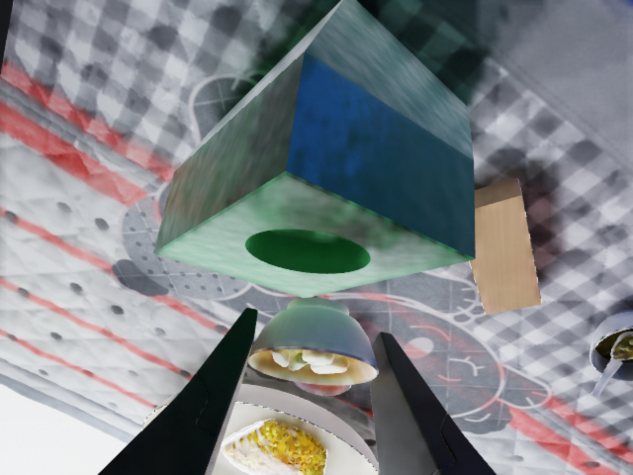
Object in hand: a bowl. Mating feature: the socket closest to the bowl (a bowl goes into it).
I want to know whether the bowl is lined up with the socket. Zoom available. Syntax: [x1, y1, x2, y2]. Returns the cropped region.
[170, 170, 430, 430]
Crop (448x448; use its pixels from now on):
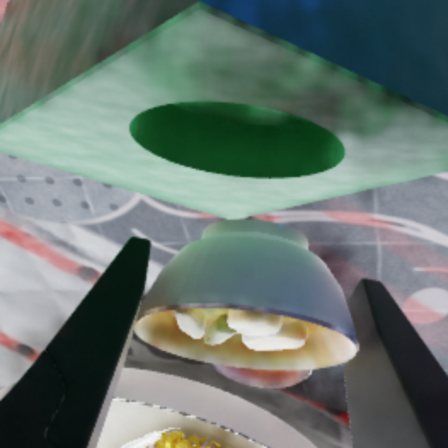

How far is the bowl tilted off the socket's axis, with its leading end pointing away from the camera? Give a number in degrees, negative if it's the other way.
+8

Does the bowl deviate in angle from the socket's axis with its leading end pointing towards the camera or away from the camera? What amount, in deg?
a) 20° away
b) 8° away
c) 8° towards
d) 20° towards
b

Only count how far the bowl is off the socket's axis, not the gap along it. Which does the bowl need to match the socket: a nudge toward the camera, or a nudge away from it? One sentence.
It needs a nudge toward the camera.

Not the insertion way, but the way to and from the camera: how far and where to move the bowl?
14.0 mm closer to the camera

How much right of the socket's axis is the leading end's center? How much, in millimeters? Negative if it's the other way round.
+5.7

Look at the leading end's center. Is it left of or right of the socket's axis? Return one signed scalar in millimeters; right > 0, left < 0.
+5.7
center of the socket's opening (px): [236, 144]
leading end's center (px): [255, 240]
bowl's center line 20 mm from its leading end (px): [244, 341]
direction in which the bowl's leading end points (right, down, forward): [0.10, -0.86, 0.50]
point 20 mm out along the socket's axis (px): [223, 248]
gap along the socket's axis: 14.6 mm
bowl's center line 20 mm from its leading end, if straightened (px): [243, 343]
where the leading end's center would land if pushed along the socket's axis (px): [263, 170]
